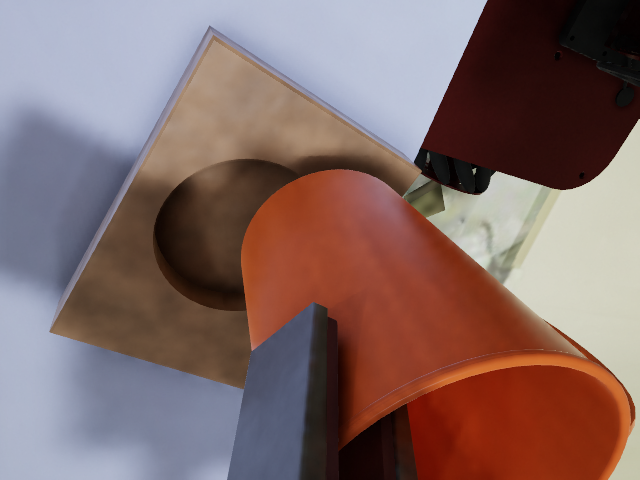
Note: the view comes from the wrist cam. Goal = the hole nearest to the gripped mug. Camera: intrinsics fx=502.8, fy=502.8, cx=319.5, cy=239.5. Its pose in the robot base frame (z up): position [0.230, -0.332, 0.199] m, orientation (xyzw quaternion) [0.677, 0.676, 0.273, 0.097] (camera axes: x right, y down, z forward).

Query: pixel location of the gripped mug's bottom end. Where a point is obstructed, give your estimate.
x=328, y=250
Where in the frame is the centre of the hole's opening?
x=244, y=241
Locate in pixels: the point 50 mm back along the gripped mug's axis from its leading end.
x=372, y=334
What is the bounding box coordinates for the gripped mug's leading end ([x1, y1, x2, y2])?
[241, 168, 409, 320]
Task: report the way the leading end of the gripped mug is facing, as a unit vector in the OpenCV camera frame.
[-0.26, -0.49, 0.83]
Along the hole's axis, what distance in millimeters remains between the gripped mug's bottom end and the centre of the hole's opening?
17.0 mm
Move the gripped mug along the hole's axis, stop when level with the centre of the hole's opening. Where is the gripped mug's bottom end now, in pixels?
x=318, y=229
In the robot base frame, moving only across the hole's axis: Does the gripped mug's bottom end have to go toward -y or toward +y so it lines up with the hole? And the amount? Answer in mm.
-y, 30.4 mm
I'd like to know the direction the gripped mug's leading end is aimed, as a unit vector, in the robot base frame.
[0.01, -0.02, -1.00]
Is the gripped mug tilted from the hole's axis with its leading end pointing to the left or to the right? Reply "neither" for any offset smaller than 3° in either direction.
neither
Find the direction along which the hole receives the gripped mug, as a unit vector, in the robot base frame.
[0.00, 0.00, -1.00]
